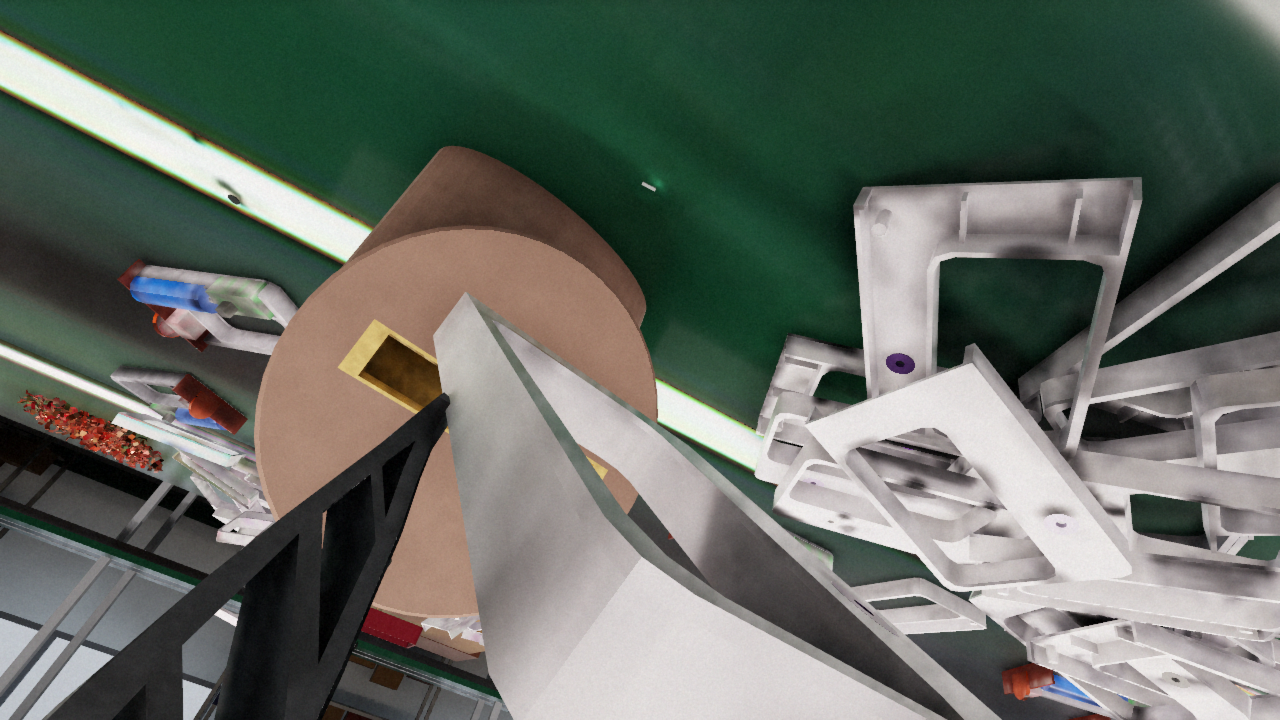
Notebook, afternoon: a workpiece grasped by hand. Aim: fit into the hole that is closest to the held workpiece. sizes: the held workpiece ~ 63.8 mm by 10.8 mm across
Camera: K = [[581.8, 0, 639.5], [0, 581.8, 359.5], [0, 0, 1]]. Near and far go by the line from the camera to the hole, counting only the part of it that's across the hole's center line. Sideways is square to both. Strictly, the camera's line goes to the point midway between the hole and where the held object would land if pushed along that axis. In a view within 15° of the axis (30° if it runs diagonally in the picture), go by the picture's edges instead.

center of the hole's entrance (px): (488, 424)
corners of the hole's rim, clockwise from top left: (389, 333), (594, 465), (571, 502), (358, 375)
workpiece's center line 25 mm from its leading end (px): (609, 437)
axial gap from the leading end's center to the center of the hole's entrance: 0.0307 m
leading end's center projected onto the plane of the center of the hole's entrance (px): (532, 381)
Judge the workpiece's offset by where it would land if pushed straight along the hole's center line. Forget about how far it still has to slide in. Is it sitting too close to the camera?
No
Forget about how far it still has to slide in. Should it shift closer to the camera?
Yes
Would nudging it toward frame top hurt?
Yes
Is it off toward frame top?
Yes
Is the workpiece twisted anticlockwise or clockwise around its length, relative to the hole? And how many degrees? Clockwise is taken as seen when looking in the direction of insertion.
1° anticlockwise
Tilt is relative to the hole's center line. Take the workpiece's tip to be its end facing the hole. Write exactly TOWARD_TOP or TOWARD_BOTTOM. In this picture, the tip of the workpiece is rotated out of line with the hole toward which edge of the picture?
TOWARD_TOP
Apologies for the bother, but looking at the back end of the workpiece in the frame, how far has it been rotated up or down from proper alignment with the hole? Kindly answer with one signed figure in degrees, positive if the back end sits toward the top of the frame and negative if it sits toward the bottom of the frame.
-12°
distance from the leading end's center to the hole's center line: 0.0160 m
